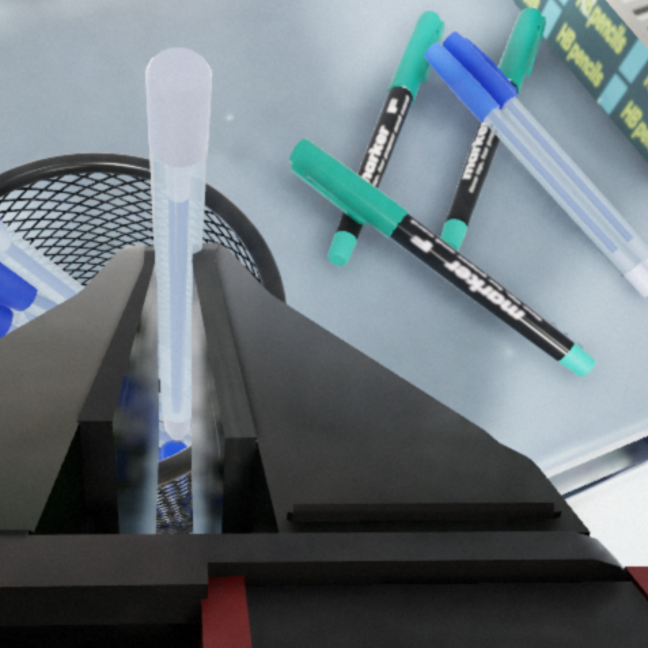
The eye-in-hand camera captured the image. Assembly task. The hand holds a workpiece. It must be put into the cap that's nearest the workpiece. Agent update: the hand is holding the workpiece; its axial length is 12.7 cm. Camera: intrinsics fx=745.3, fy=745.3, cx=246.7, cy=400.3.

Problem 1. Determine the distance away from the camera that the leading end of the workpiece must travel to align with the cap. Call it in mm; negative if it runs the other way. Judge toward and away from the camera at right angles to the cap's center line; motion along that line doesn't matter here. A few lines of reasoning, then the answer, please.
Bottom at (177, 442), cap at (174, 454)
Gap along the axis ≈ 19.1 mm
Pushed straight in, it lands at (177, 464)
Its miss has a component of 9.4 px towards the camera
Scale that way ≈ 3.26 px/mm
Offset = 9.4 / 3.26 = 2.9 mm
Final answer: 2.9
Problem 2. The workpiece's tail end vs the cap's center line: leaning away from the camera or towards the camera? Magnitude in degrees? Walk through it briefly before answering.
If it were straight, the workpiece would be seen about 19° from end-on
It's seen about 19° from end-on
Its tail end leans 19 - 19 = 0°
Final answer: 0 degrees
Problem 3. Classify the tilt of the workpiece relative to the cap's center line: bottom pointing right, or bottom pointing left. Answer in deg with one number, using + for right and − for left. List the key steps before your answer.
Bottom at (177, 442)
50 mm back along its center line: (177, 362)
If it were straight, that would be at (176, 361)
The difference has a component of 1.3 px right
At about 4.85 px/mm, that's 1.3 / 4.85 = 0.3 mm
Its tail end leans asin(0.3 / 50) = 0° that way
Final answer: 0
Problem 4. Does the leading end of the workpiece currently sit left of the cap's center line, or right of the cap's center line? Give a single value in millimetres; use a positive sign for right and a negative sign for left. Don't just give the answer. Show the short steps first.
Bottom at (177, 442), cap at (174, 454)
Gap along the axis ≈ 19.1 mm
Pushed straight in, it lands at (177, 464)
Its miss has a component of 3.2 px right
Scale that way ≈ 3.43 px/mm
Offset = 3.2 / 3.43 = 0.9 mm
Final answer: 0.9
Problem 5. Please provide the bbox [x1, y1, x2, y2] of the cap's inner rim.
[161, 442, 187, 467]
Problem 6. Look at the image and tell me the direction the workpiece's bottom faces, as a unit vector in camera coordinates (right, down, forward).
[-0.09, 0.38, 0.92]
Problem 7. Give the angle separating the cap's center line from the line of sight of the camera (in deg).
18
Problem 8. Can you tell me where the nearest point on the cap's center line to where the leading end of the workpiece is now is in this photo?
(173, 432)
